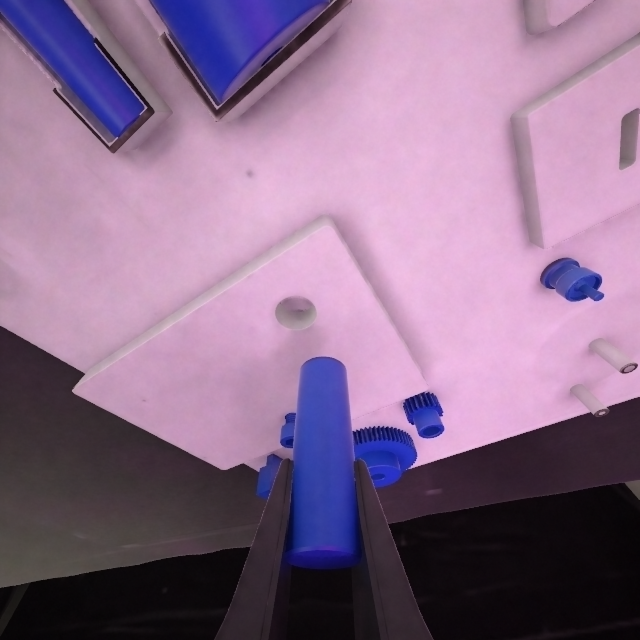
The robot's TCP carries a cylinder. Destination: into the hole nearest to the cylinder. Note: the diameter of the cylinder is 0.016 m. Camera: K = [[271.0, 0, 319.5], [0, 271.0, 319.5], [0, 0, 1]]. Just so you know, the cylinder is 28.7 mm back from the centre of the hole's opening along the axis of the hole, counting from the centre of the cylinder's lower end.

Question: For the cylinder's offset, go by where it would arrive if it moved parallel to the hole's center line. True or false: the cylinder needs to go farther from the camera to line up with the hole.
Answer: False
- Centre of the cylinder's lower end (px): [323, 371]
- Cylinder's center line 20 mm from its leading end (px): [323, 425]
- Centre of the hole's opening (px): [296, 314]
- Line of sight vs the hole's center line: 35.4°

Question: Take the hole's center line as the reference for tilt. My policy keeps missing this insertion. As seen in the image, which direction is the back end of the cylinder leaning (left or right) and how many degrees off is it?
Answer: Left, 3.3 degrees

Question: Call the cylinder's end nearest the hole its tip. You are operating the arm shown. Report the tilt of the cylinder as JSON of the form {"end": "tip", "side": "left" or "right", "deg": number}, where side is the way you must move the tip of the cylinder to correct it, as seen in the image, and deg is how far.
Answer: {"end": "tip", "side": "left", "deg": 3.3}
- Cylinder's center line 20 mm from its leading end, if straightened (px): [327, 425]
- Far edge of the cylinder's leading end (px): [322, 386]

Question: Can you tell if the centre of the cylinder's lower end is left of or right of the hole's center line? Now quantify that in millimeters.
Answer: 9.7 mm right
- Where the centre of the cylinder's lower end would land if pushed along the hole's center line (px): [319, 321]
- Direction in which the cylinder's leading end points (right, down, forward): [0.01, -0.61, 0.79]
